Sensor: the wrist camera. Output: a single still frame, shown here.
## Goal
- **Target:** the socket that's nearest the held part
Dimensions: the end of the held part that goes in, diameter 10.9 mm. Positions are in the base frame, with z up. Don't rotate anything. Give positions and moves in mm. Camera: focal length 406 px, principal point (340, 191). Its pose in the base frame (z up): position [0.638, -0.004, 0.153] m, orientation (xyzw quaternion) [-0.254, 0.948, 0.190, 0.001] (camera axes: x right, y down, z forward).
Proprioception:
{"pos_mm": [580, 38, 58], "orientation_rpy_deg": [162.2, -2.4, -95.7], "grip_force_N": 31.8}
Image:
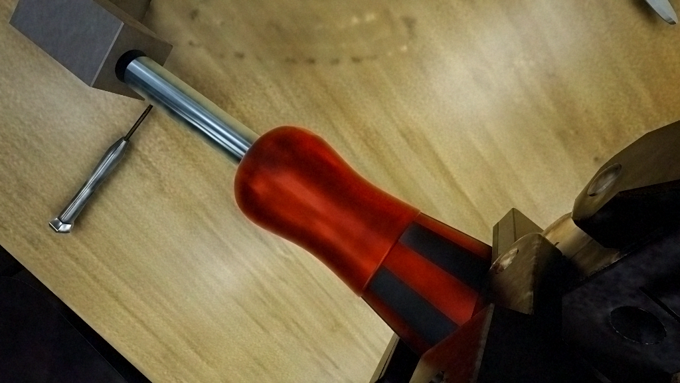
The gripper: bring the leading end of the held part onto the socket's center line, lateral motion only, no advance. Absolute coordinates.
[579, 39, 56]
